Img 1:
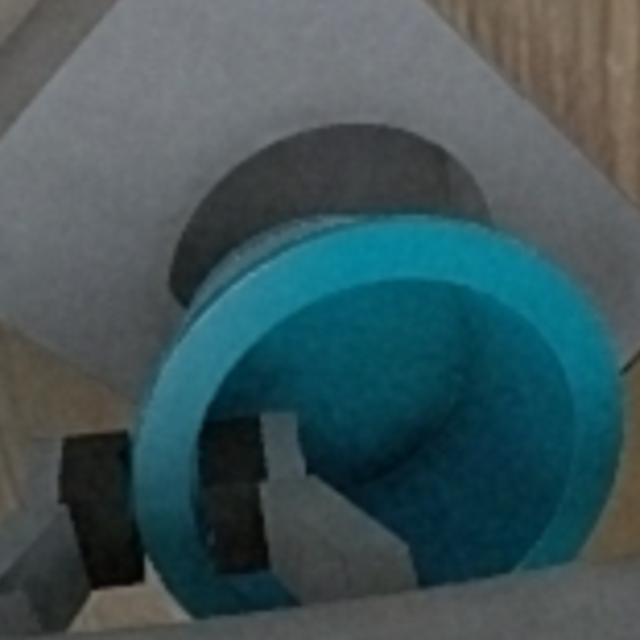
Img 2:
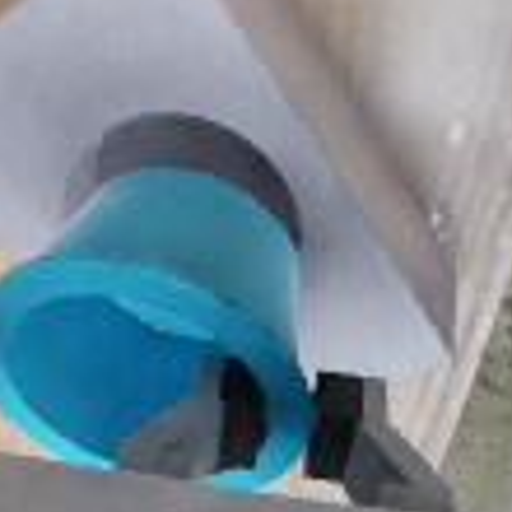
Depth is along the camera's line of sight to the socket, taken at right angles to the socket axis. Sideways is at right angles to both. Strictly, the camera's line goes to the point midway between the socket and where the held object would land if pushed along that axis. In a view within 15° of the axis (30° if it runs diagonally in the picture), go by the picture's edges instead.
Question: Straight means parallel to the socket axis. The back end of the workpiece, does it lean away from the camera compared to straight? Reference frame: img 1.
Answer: No
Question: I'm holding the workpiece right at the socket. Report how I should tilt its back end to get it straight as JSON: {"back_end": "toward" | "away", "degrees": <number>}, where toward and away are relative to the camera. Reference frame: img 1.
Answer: {"back_end": "away", "degrees": 12.8}
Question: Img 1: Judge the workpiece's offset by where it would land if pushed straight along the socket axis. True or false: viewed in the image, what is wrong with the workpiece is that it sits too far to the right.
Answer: False
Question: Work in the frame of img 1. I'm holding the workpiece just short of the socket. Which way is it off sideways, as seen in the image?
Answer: Left.
